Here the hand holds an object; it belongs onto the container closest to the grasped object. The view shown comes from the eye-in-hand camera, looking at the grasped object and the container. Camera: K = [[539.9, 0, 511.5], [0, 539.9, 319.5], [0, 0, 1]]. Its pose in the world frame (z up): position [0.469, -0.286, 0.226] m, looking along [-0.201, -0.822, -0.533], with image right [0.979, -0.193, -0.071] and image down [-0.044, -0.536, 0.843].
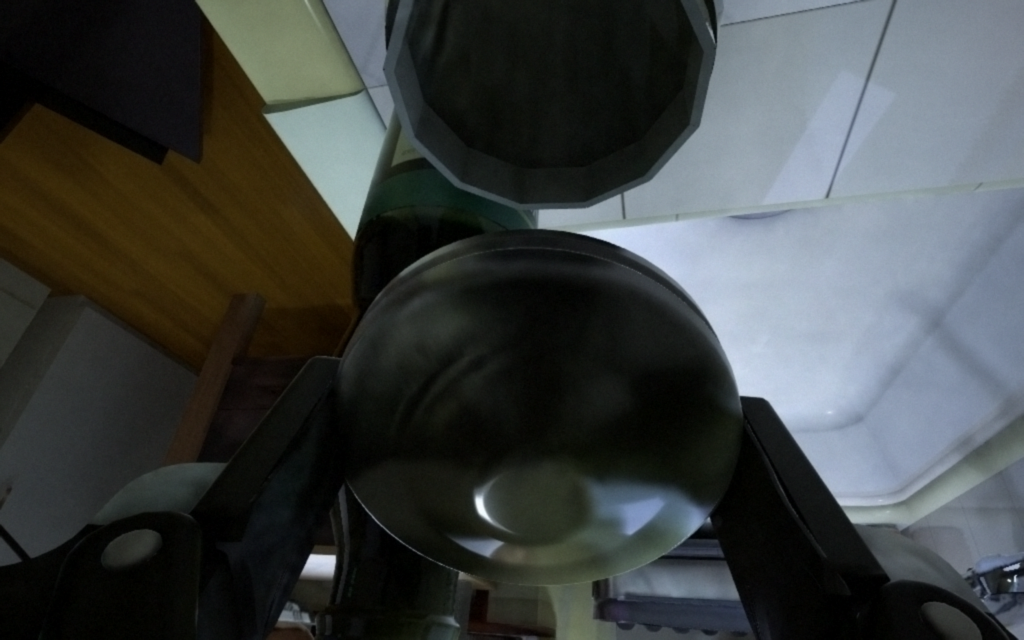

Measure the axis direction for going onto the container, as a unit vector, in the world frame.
[0.00, 0.00, -1.00]
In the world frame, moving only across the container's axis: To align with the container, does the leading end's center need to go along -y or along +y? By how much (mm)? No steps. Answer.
27.2 mm +y
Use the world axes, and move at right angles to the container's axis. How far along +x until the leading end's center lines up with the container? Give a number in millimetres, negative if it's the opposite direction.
4.3
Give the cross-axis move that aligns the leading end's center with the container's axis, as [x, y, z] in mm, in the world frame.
[4.3, 27.2, 0.0]
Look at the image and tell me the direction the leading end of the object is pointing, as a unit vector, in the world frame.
[-0.10, -0.48, -0.87]
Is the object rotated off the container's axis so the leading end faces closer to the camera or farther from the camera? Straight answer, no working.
farther
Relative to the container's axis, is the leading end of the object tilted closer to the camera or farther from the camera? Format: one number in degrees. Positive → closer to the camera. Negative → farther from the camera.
-29
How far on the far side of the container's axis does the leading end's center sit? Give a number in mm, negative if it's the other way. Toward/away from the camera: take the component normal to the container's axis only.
27.6
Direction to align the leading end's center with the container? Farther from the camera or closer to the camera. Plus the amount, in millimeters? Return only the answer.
27.6 mm closer
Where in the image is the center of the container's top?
[546, 97]
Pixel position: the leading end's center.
[533, 405]
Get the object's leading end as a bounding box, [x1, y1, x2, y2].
[348, 228, 724, 534]
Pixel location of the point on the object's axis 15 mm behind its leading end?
[531, 463]
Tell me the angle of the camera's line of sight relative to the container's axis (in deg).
35
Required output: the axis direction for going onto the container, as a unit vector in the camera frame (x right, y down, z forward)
[0.07, -0.84, 0.53]
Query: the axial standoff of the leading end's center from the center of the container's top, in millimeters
51.3
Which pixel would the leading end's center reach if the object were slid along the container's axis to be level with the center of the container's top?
[544, 201]
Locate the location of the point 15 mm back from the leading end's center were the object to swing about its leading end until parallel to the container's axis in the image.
[529, 488]
